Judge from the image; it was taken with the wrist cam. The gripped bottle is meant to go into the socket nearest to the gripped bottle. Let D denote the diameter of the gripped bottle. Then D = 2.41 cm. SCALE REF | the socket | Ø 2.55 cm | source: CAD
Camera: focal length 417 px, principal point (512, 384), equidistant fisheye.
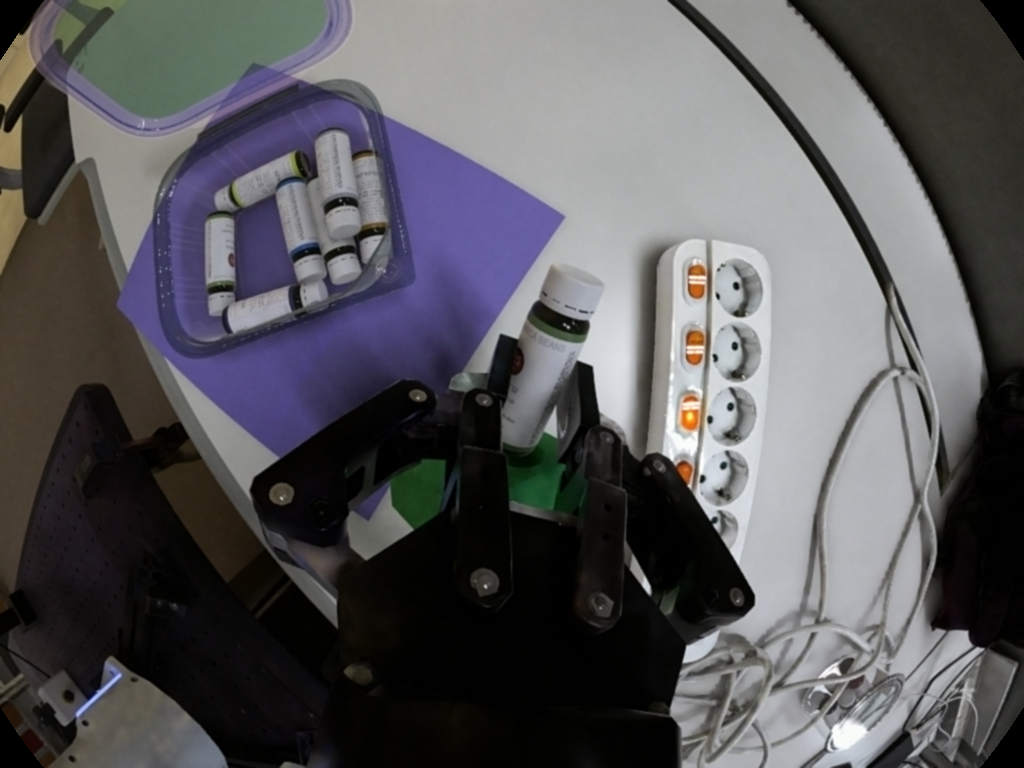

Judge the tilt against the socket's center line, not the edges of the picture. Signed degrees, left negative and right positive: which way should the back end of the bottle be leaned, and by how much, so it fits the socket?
-15°

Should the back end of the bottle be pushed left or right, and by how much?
Left, 15°

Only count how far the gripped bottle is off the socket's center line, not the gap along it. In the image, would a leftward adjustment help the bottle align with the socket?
No

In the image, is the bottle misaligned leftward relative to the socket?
Yes

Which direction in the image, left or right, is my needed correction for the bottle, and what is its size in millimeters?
Right, 5.1 mm

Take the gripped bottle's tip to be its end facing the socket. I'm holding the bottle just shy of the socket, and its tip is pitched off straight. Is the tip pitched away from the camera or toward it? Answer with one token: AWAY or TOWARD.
AWAY

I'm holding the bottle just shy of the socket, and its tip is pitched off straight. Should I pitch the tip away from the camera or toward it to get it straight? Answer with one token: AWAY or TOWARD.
TOWARD

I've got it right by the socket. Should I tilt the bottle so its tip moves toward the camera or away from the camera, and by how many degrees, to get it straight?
Tip toward the camera, 9°

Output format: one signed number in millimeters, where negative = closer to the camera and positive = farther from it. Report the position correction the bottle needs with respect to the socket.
9.8

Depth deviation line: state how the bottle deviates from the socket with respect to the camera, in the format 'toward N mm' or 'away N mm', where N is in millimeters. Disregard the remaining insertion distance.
toward 9.8 mm

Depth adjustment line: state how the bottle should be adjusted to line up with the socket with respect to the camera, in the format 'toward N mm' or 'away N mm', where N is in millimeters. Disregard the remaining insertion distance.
away 9.8 mm
